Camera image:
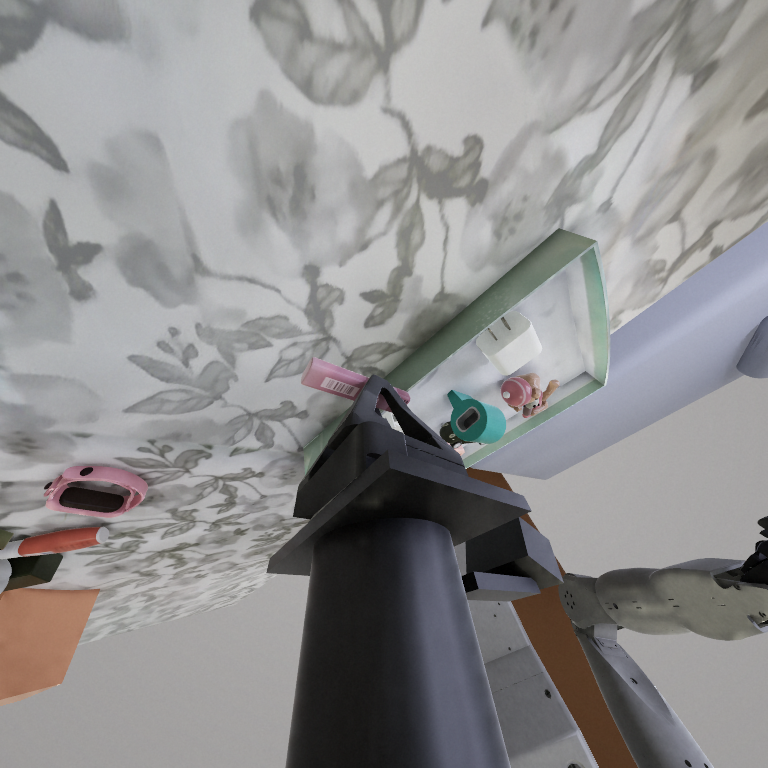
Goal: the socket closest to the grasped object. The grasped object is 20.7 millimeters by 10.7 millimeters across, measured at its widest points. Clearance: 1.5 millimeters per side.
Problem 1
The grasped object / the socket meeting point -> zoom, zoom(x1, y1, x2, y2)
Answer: zoom(280, 290, 530, 540)
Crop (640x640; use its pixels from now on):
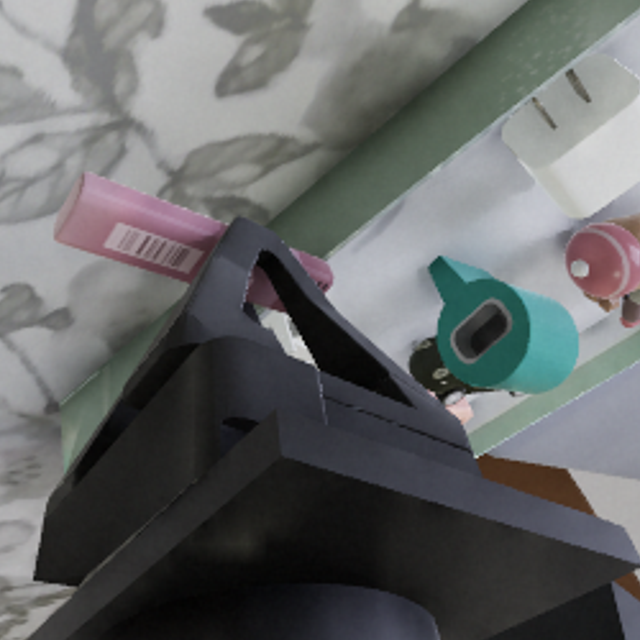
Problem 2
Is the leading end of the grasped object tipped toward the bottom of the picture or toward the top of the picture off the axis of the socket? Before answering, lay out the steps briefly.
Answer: Leading end at (316,291)
50 mm back along its center line: (173,242)
If it were straight, that would be at (176,257)
The difference has a component of 14.5 px toward the top of the picture
At about 3.73 px/mm, that's 14.5 / 3.73 = 3.9 mm
Its tail end leans asin(3.9 / 50) = 4° that way, so its leading end points toward the bottom of the picture
Answer: down
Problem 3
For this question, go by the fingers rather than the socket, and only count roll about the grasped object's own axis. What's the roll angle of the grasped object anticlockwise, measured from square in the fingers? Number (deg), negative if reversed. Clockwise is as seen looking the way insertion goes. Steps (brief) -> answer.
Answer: Across its leading end, its midline runs from (298,310) to (335,271)
Square in the fingers, that would run from (298,310) to (335,271)
So it's rolled about 0°
Answer: 0
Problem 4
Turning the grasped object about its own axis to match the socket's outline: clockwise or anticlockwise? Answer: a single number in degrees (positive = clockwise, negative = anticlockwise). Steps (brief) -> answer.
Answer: Across its leading end, its midline runs from (298,310) to (335,271)
Matched to the socket, that would run from (298,311) to (334,270)
So it's rolled about 2° clockwise
Answer: -2
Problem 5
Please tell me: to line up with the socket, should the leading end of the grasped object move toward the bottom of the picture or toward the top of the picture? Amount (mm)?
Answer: down, 0.3 mm
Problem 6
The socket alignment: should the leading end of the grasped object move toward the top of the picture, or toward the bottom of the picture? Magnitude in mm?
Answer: down, 0.3 mm
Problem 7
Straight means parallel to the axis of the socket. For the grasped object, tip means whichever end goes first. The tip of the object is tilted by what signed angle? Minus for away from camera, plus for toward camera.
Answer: +5°
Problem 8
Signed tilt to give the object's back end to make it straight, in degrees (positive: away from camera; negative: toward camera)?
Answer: -5°
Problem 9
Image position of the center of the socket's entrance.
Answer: (480,331)
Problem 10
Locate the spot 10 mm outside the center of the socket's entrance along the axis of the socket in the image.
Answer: (464,327)
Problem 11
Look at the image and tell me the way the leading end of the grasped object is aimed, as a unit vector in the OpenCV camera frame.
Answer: [0.81, 0.31, 0.49]
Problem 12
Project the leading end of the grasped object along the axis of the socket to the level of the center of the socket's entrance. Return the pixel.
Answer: (474,329)
